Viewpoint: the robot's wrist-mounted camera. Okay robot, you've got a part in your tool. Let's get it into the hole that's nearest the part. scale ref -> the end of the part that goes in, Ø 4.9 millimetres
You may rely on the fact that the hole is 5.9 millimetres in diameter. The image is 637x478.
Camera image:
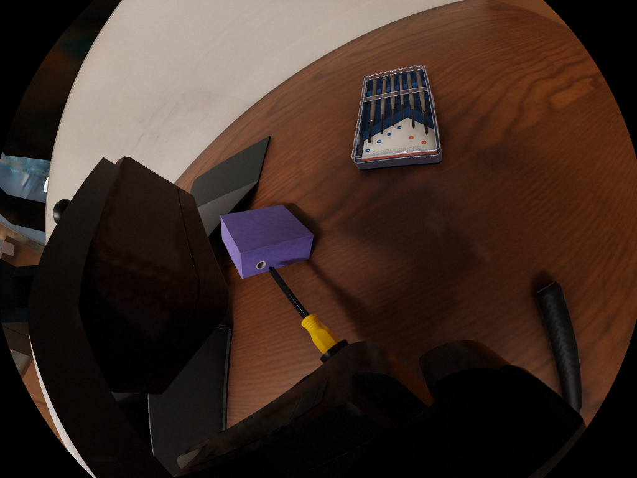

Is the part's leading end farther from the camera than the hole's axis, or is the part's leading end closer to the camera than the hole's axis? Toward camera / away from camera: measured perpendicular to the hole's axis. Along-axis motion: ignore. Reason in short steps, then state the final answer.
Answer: Leading end at (269, 267), hole at (261, 265)
Gap along the axis ≈ 3.6 mm
Pushed straight in, it lands at (267, 264)
Its miss has a component of 2.6 px farther from the camera
Scale that way ≈ 0.96 px/mm
Offset = 2.6 / 0.96 = 2.7 mm
So: Farther
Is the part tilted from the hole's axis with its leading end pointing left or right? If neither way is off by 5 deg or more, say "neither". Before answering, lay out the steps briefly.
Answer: Leading end at (269, 267)
50 mm back along its center line: (311, 322)
If it were straight, that would be at (309, 322)
The difference has a component of 0.9 px right
At about 1.74 px/mm, that's 0.9 / 1.74 = 0.5 mm
Its back end leans asin(0.5 / 50) = 1° that way, so its leading end points left
So: neither
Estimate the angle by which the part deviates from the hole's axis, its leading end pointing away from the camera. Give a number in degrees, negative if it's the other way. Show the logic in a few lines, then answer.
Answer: If it were straight, the part would be seen about 50° from end-on
It's seen about 52° from end-on
Its back end leans 52 - 50 = 2° farther from the camera, so its leading end points closer to the camera
So: -2
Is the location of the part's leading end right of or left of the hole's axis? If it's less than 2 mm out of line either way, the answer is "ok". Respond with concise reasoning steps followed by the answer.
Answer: Leading end at (269, 267), hole at (261, 265)
Gap along the axis ≈ 3.6 mm
Pushed straight in, it lands at (267, 264)
Its miss has a component of 6.2 px right
Scale that way ≈ 1.43 px/mm
Offset = 6.2 / 1.43 = 4.3 mm
So: Right
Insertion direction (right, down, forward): [-0.57, -0.55, 0.61]
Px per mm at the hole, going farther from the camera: 1.0
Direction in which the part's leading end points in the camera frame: [-0.59, -0.57, 0.58]
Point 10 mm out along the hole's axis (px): (267, 274)
